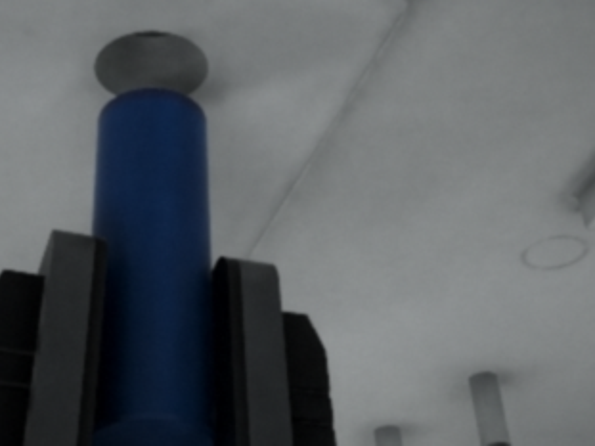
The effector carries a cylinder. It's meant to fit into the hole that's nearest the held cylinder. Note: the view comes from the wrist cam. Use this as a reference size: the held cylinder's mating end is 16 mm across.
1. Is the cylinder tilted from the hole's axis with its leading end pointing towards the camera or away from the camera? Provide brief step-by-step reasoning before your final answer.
If it were straight, the cylinder would be seen about 53° from end-on
It's seen about 49° from end-on
Its back end leans 53 - 49 = 4° towards the camera, so its leading end points away from the camera
Answer: Away

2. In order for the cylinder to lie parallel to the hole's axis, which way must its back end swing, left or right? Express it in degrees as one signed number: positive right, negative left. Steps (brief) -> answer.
Leading end at (152, 122)
30 mm back along its center line: (149, 299)
If it were straight, that would be at (152, 308)
The difference has a component of 2.9 px left
At about 7.78 px/mm, that's 2.9 / 7.78 = 0.4 mm
Its back end leans asin(0.4 / 30) = 1° that way, so its leading end points right
Answer: 1

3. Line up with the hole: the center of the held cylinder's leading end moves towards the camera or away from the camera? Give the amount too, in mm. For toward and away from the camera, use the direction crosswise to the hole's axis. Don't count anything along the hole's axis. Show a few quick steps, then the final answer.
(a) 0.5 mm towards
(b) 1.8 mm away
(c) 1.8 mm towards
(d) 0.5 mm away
Leading end at (152, 122), hole at (151, 69)
Gap along the axis ≈ 8.6 mm
Pushed straight in, it lands at (152, 76)
Its miss has a component of 7.4 px away from the camera
Scale that way ≈ 4.2 px/mm
Offset = 7.4 / 4.2 = 1.8 mm
Answer: c

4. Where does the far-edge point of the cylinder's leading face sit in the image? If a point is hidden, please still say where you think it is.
(152, 156)

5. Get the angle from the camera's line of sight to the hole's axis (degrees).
51°

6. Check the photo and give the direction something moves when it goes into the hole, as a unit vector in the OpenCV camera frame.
[-0.04, -0.78, 0.63]
